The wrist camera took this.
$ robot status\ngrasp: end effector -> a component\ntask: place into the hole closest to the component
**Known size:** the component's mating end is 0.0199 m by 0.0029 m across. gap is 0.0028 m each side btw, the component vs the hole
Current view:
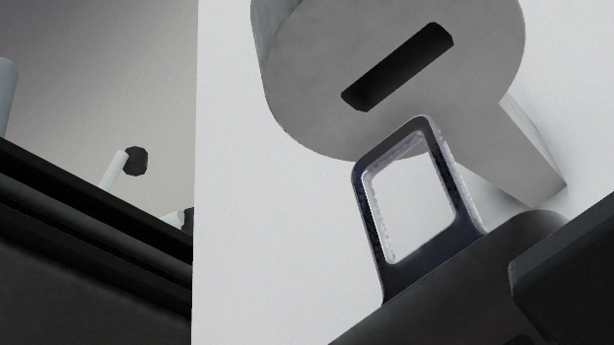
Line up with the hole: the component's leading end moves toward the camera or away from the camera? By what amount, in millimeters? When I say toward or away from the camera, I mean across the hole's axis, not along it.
toward, 0.5 mm

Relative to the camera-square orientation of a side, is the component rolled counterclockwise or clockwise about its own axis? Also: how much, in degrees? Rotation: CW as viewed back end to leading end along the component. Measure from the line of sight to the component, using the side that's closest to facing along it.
counterclockwise, 23°

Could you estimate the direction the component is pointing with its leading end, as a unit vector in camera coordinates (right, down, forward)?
[-0.17, -0.61, 0.78]

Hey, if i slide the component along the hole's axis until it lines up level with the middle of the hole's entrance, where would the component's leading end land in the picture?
(369, 81)

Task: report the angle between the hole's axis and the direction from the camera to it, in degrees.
42°

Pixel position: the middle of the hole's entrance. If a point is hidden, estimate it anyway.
(397, 69)

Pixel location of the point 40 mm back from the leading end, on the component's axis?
(448, 302)

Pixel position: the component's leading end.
(389, 140)

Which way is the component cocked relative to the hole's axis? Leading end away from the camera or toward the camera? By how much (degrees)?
away, 5°

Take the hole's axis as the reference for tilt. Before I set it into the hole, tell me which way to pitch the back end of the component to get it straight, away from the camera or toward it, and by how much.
Away from the camera by 5°

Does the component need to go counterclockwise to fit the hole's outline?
Yes

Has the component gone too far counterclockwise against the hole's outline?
No

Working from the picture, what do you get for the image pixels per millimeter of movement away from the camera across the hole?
3.7

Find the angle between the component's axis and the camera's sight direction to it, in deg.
41°

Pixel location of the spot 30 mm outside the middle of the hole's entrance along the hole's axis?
(437, 174)

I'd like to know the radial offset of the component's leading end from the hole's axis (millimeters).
6.2 mm
